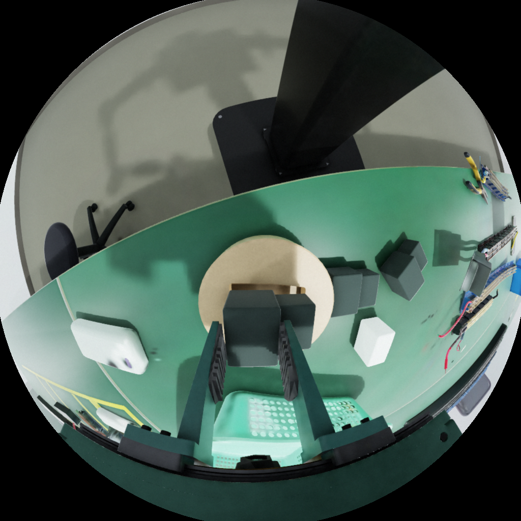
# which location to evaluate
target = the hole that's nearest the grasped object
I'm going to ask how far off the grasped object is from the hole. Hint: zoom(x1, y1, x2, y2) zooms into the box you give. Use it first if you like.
zoom(190, 210, 330, 350)
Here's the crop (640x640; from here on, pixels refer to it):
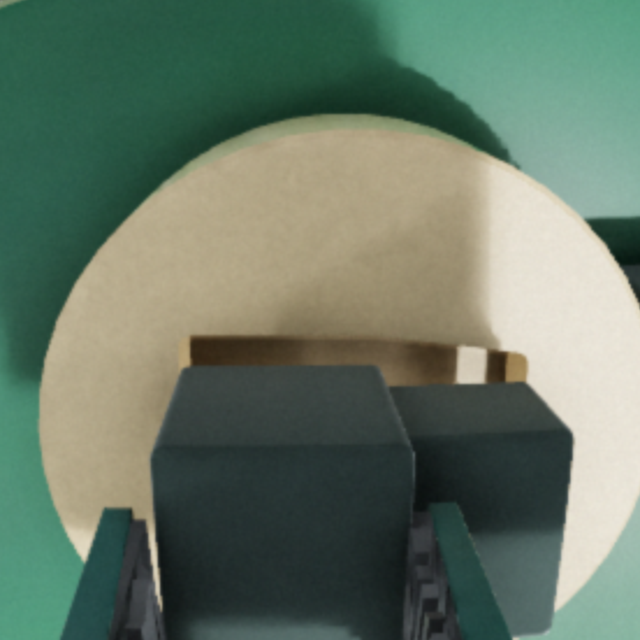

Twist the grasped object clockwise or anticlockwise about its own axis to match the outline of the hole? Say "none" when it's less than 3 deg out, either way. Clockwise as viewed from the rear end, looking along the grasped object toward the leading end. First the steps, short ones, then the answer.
Across its leading end, its midline runs from [185, 484] to [522, 475]
Matched to the hole, that would run from [185, 485] to [523, 474]
So it's rolled about 0°
Answer: none

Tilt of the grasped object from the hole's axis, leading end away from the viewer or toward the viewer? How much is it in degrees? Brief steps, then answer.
Leading end at [357, 483]
30 mm back along its center line: [375, 567]
If it were straight, that would be at [371, 578]
The difference has a component of 10.2 px toward the viewer
At about 5.36 px/mm, that's 10.2 / 5.36 = 1.9 mm
Its rear end leans asin(1.9 / 30) = 4° that way, so its leading end points away from the viewer
Answer: 4 deg away

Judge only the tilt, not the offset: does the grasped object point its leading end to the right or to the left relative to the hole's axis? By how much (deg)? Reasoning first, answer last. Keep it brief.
Leading end at [357, 483]
30 mm back along its center line: [375, 567]
If it were straight, that would be at [371, 578]
The difference has a component of 6.0 px to the right
At about 6.76 px/mm, that's 6.0 / 6.76 = 0.9 mm
Its rear end leans asin(0.9 / 30) = 2° that way, so its leading end points to the left
Answer: 2 deg left
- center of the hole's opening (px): [355, 456]
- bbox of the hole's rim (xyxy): [178, 334, 527, 563]
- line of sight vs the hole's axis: 28 deg

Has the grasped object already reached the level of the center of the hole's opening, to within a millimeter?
no
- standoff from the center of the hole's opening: 11.0 mm
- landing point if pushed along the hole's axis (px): [353, 455]
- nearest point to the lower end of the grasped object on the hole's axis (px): [359, 483]
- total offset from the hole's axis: 0.4 mm
